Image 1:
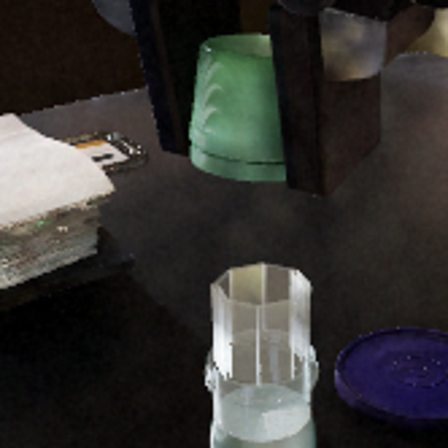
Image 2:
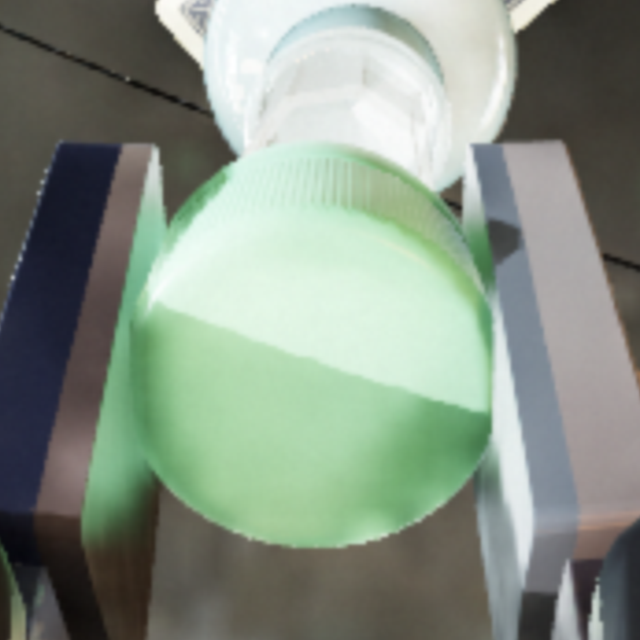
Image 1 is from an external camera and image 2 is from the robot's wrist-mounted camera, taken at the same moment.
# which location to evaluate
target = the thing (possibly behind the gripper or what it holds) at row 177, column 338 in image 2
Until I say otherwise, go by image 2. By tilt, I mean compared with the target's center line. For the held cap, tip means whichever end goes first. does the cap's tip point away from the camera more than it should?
yes
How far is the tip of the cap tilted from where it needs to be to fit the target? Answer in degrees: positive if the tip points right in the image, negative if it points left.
-3°
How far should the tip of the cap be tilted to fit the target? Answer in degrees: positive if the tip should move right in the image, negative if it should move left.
+3°
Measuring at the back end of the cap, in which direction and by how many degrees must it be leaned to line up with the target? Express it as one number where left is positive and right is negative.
+3°
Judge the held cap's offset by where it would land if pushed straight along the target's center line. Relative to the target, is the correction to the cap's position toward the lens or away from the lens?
Toward the lens
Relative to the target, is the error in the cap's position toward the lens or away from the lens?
Away from the lens
